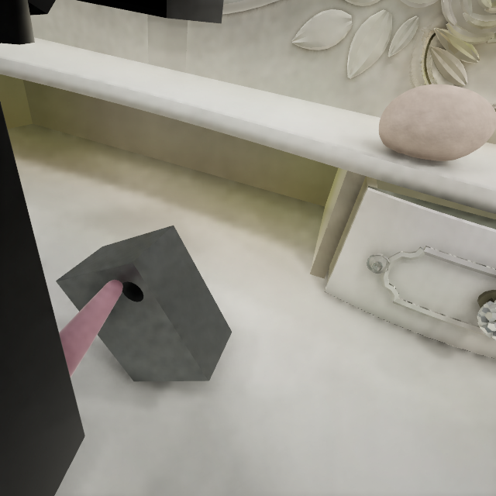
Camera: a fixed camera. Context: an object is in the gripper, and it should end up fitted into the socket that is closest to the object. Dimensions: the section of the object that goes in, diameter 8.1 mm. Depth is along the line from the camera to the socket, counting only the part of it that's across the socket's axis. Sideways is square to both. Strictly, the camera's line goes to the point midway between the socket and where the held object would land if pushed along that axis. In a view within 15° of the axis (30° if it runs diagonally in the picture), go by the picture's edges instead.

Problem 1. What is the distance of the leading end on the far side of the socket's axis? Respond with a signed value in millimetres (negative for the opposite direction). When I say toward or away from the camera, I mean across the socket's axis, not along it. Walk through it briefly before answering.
Leading end at [117, 283], socket at [132, 291]
Gap along the axis ≈ 1.2 mm
Pushed straight in, it lands at [120, 281]
Its miss has a component of 0.1 px further from the camera
Scale that way ≈ 1.8 px/mm
Offset = 0.1 / 1.8 = 0.1 mm
Final answer: +0.1

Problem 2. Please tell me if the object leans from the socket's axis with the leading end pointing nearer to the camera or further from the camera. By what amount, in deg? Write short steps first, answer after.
Leading end at [117, 283]
20 mm back along its center line: [85, 326]
If it were straight, that would be at [73, 325]
The difference has a component of 5.1 px nearer to the camera
At about 1.79 px/mm, that's 5.1 / 1.79 = 2.8 mm
Its rear end leans asin(2.8 / 20) = 8° that way, so its leading end points further from the camera
Final answer: 8 degrees further

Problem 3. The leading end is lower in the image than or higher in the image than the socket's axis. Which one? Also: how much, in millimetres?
5.5 mm higher

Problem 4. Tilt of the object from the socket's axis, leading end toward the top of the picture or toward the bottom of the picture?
Up

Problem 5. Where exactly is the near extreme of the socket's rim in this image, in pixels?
[138, 286]

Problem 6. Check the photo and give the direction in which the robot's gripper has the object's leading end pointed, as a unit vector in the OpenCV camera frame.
[0.11, -0.51, 0.85]

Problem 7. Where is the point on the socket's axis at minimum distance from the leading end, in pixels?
[130, 294]

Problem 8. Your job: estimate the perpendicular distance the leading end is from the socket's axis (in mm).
5.5
